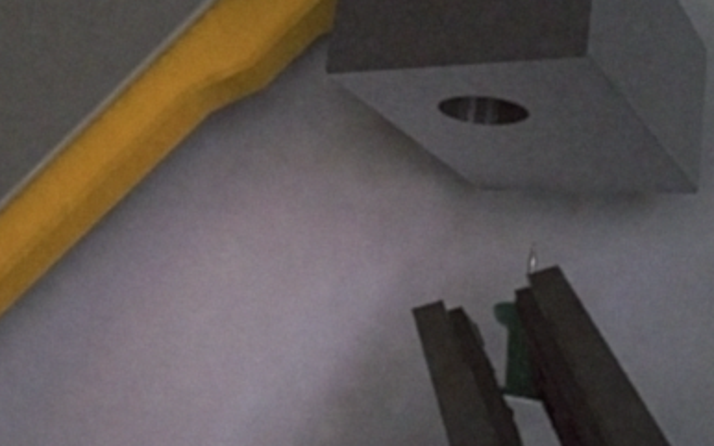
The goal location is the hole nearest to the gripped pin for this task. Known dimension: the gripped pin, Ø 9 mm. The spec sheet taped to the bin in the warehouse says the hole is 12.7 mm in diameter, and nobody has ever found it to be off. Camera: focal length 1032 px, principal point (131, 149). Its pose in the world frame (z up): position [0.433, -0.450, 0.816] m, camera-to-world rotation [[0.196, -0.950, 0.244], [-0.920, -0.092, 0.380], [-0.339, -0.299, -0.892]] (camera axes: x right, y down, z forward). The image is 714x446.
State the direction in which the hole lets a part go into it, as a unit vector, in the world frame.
[1.00, 0.00, 0.00]
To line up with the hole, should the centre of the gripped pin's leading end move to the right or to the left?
Left
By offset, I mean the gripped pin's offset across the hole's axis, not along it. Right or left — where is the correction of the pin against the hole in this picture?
Left
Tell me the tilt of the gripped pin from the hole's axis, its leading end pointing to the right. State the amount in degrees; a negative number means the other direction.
0
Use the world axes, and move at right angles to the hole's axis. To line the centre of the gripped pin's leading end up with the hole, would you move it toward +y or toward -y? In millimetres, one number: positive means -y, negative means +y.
-8.7
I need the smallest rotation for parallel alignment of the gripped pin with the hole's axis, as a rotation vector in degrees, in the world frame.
[0, 1, 0]
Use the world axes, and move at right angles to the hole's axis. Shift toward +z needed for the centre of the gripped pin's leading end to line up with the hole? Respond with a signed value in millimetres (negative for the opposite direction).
2.4
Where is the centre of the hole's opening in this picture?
(482, 111)
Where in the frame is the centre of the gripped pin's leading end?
(534, 241)
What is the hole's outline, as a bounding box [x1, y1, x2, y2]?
[437, 95, 529, 125]
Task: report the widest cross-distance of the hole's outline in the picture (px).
93
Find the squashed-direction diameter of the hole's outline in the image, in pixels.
29
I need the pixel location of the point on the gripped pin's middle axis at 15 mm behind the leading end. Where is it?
(523, 348)
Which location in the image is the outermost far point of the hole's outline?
(482, 124)
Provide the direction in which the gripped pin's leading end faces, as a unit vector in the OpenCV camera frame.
[0.20, -0.95, 0.23]
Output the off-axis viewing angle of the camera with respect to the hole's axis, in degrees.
71
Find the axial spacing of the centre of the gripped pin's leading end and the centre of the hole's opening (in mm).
17.8
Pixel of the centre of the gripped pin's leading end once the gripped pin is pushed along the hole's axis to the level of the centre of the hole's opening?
(547, 121)
